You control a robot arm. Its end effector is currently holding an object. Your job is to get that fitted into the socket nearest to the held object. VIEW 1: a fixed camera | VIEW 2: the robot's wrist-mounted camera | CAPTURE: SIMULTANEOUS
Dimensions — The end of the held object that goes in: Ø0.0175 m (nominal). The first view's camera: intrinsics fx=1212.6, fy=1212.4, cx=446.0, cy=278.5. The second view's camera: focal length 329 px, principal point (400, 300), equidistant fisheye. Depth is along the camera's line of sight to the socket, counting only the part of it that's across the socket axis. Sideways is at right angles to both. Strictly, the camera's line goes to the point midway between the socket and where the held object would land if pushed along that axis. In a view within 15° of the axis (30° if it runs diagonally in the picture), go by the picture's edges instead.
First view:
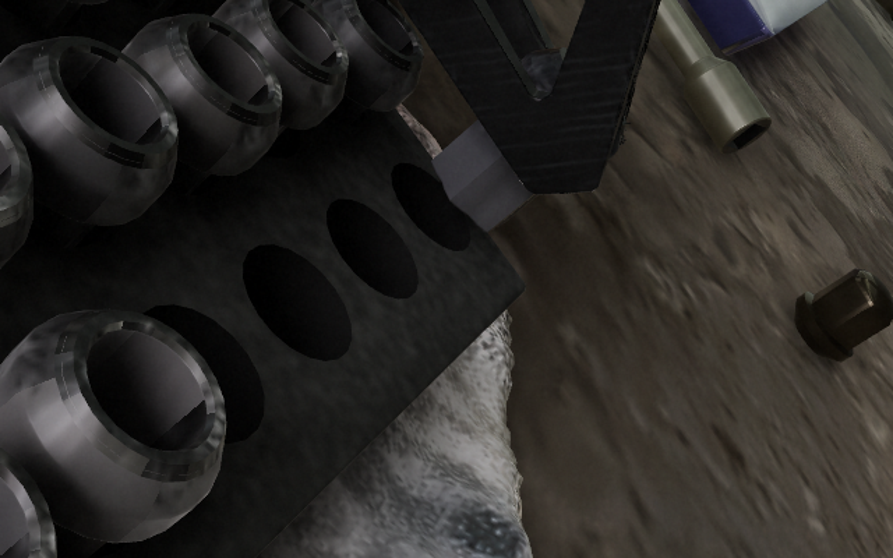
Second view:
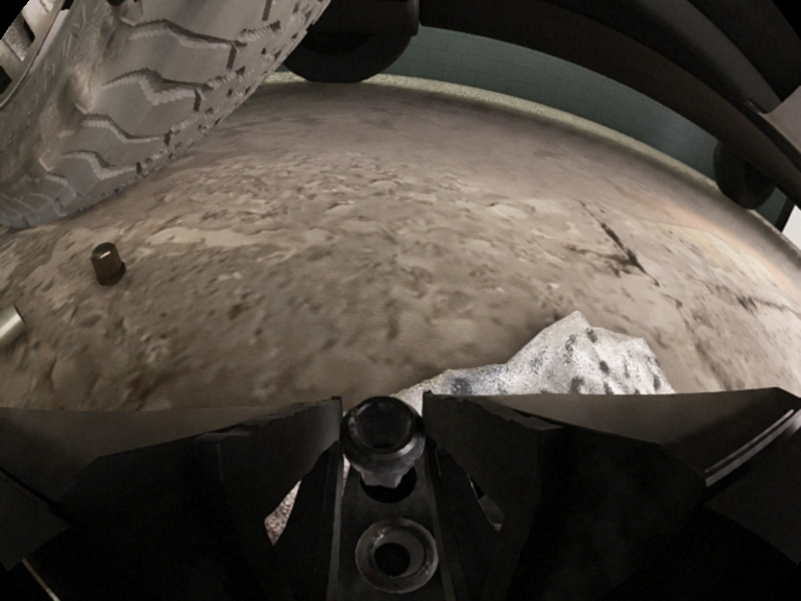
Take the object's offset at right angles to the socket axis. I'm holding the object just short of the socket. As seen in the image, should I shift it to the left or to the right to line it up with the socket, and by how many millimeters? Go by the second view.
To the right, 2.3 mm

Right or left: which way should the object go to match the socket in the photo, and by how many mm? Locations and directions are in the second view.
Right, 2.3 mm

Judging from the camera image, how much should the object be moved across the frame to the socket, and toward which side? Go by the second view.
2.3 mm toward the right

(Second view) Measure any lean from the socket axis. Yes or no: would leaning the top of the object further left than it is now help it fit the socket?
no

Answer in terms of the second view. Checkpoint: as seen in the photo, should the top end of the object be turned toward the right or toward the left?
right

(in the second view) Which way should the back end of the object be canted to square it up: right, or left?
It should be canted right.

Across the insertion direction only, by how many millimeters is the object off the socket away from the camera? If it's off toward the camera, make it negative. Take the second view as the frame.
+1.7 mm

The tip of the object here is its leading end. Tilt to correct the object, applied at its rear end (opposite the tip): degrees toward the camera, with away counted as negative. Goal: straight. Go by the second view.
-2°
